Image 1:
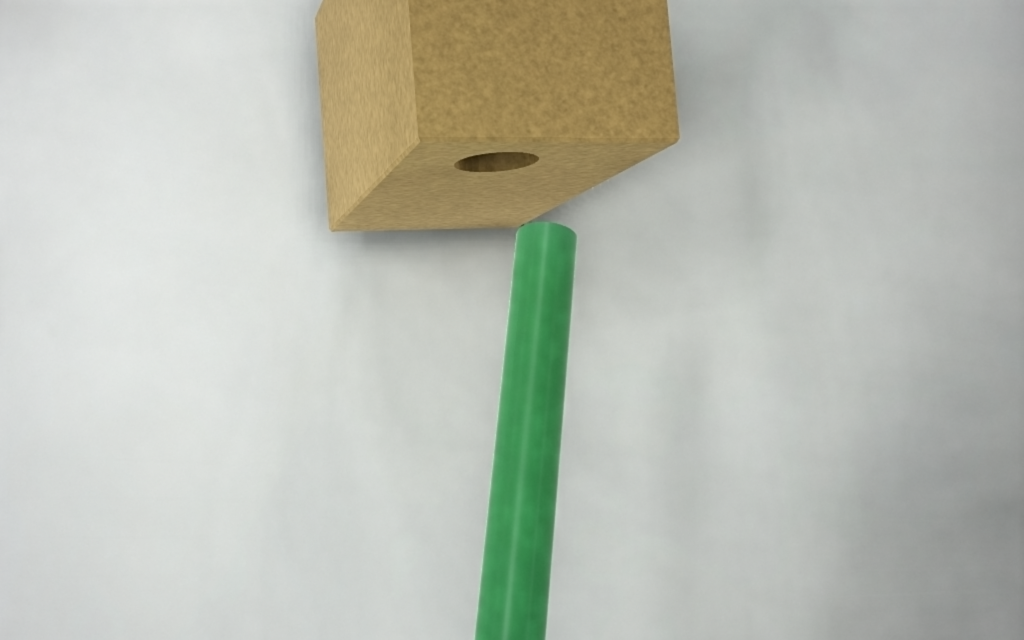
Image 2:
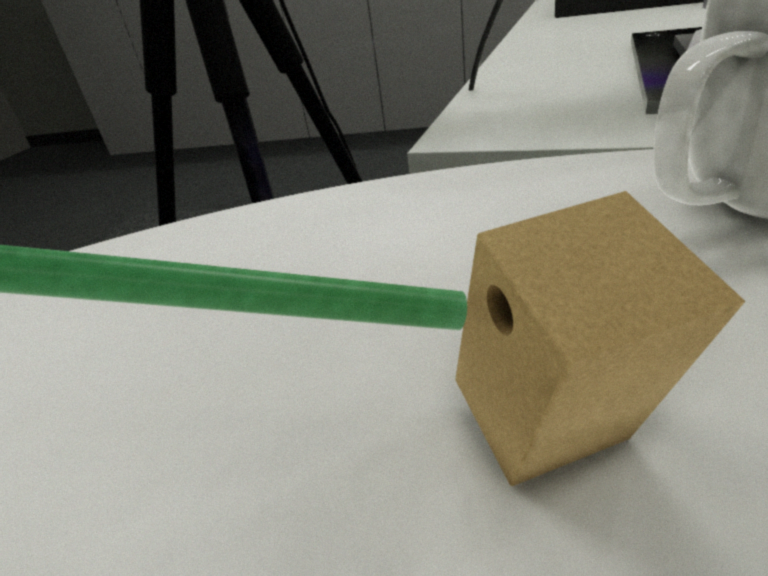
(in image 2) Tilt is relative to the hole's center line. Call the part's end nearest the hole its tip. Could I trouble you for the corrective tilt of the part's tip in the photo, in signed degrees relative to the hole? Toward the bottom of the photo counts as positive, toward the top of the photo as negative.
-21°
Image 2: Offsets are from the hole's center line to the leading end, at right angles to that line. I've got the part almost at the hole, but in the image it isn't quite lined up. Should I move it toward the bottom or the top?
bottom
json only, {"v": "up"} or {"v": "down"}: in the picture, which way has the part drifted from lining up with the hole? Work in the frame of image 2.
{"v": "up"}
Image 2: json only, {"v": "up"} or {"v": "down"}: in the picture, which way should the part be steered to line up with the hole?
{"v": "down"}
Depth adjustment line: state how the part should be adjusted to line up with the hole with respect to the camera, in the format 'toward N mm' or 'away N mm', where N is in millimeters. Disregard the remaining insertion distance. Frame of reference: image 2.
away 9 mm
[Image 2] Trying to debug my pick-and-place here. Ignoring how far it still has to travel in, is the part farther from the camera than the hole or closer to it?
Closer
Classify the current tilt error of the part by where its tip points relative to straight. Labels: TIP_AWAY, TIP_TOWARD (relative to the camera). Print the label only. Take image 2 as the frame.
TIP_AWAY
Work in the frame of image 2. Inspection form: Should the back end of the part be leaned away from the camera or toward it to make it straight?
The back end should be leaned 4° away from the camera.
